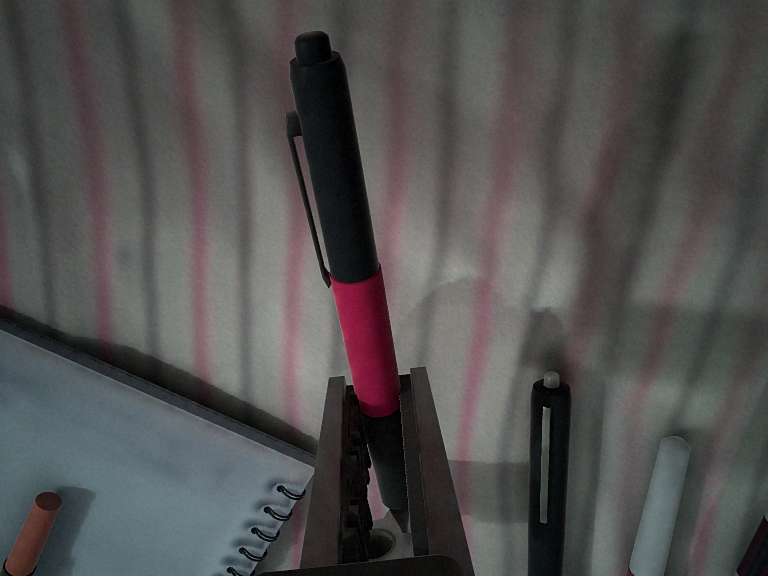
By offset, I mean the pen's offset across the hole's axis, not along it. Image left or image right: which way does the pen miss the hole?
Image right

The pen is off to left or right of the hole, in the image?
Right

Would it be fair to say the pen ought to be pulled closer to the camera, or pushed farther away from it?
pulled

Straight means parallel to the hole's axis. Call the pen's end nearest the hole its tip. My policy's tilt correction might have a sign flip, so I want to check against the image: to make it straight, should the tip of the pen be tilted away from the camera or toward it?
The tip should be tilted toward the camera.

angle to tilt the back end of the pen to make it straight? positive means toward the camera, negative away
-16°

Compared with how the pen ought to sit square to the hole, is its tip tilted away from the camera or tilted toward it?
Away from the camera
